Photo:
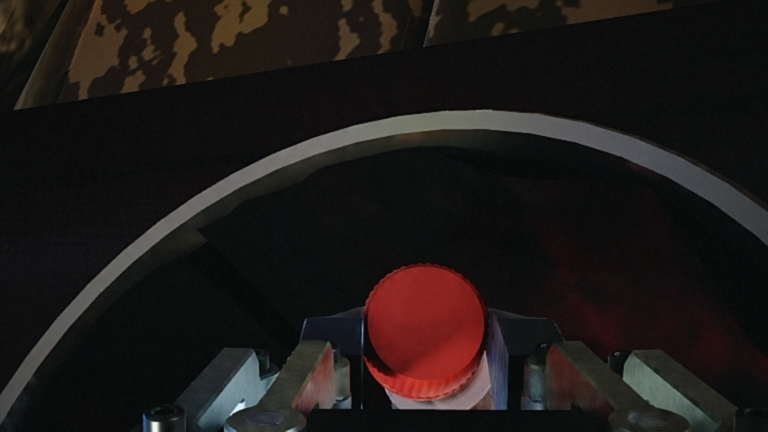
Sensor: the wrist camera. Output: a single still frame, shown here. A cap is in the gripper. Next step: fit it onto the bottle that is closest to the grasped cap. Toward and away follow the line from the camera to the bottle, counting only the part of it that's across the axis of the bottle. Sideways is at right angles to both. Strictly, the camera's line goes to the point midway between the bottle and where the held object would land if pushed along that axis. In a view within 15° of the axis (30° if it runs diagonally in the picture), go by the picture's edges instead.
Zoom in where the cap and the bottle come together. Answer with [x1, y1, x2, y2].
[330, 202, 560, 432]
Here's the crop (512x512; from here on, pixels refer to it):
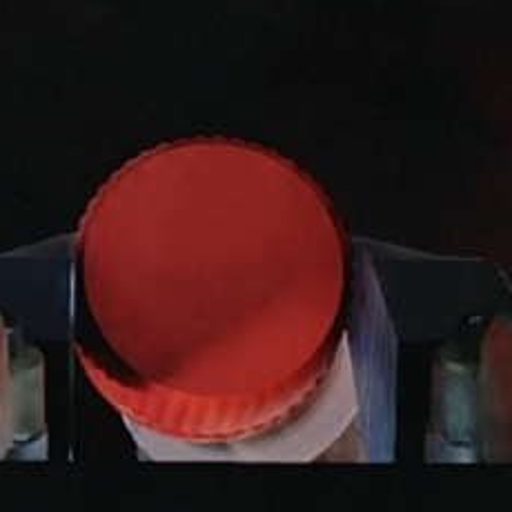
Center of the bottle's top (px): (240, 349)
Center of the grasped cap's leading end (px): (204, 306)
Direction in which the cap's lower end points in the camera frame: [-0.02, 0.36, 0.93]
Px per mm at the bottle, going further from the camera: 7.3
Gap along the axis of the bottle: 1.23 cm
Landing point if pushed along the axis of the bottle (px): (242, 351)
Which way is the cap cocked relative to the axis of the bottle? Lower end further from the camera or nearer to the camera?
Further
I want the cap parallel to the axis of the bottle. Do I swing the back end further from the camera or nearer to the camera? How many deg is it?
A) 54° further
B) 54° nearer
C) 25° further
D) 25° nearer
C
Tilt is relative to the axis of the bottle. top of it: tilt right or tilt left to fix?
left
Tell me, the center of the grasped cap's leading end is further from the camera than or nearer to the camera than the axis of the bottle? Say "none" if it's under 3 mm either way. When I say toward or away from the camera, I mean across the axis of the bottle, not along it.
none
